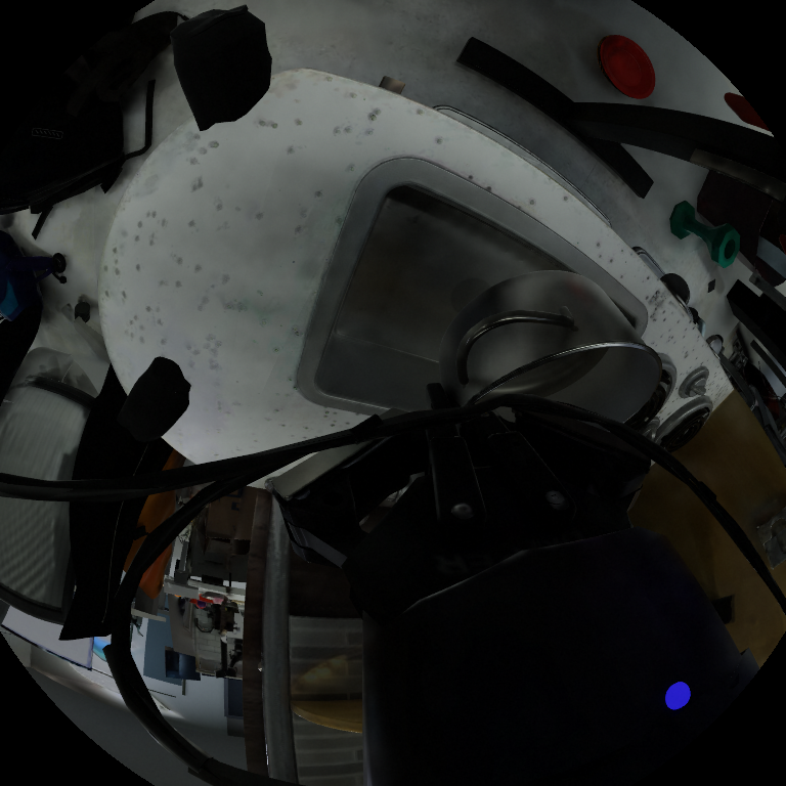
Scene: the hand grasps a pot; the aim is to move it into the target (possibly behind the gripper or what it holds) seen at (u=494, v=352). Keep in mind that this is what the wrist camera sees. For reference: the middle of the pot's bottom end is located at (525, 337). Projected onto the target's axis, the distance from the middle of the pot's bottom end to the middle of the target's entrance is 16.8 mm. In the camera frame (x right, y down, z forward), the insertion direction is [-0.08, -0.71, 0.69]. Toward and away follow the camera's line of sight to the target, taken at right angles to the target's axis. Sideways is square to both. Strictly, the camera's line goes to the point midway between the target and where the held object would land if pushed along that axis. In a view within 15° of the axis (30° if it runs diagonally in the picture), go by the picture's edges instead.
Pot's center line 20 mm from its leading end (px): (536, 361)
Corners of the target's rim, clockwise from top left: (392, 175), (640, 324), (532, 439), (310, 392)
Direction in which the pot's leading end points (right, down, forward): [-0.08, -0.83, 0.55]
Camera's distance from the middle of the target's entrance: 23.2 cm
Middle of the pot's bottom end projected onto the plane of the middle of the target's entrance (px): (516, 322)
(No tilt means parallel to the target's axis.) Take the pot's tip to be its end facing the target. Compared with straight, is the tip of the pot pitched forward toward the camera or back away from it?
The tip is pitched forward toward the camera.
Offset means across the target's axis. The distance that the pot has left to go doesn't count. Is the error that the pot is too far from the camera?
No
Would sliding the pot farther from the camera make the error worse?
No
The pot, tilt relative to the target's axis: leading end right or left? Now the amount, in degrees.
6° right
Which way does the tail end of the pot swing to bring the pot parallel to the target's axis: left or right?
Right
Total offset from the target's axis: 28.3 mm
